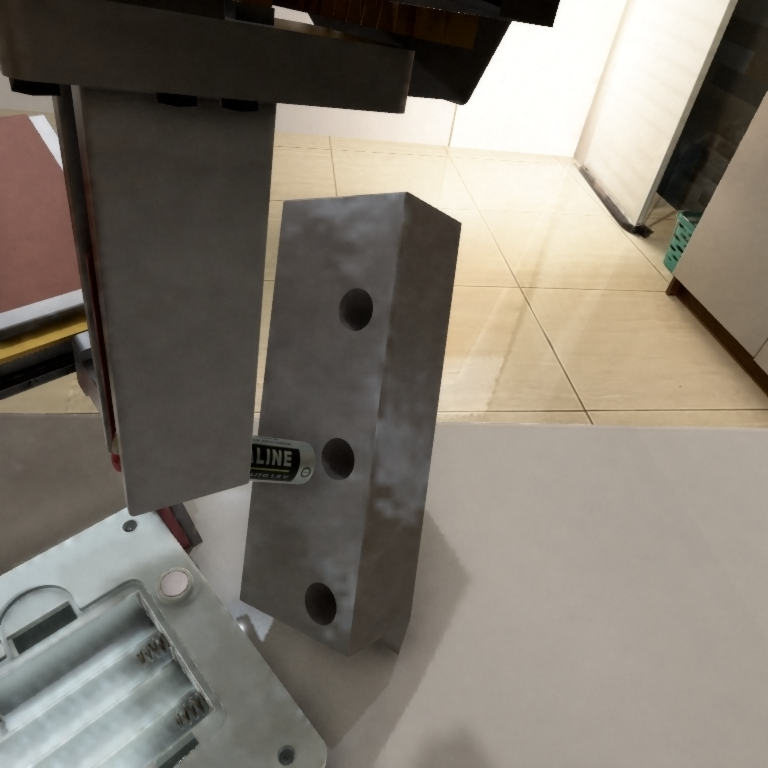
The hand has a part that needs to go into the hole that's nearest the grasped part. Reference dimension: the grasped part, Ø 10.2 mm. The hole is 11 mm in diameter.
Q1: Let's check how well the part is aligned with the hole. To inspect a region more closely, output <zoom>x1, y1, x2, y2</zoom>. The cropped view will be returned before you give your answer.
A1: <zoom>210, 350, 390, 530</zoom>
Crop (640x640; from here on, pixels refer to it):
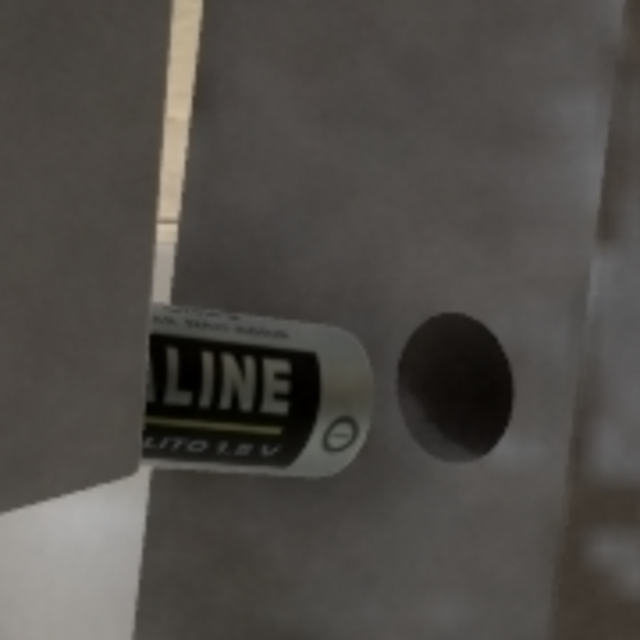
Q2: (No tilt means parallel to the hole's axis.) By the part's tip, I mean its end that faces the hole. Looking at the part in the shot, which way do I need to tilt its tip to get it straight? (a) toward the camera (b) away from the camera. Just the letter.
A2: b
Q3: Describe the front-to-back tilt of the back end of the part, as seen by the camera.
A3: Leaning away from the camera
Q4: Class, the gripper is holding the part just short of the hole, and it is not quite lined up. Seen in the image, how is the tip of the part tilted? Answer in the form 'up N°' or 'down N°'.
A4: down 11°
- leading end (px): x=331, y=402
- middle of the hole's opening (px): x=453, y=388
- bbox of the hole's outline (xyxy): [396, 312, 513, 463]
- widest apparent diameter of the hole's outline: 151 px
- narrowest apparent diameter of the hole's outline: 116 px
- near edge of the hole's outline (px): x=513, y=379
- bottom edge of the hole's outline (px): x=464, y=463
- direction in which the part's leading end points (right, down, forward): [0.69, 0.18, 0.70]
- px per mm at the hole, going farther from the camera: 10.6
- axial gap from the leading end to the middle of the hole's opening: 12.3 mm
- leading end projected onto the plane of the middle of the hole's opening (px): x=446, y=385
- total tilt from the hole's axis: 14 deg
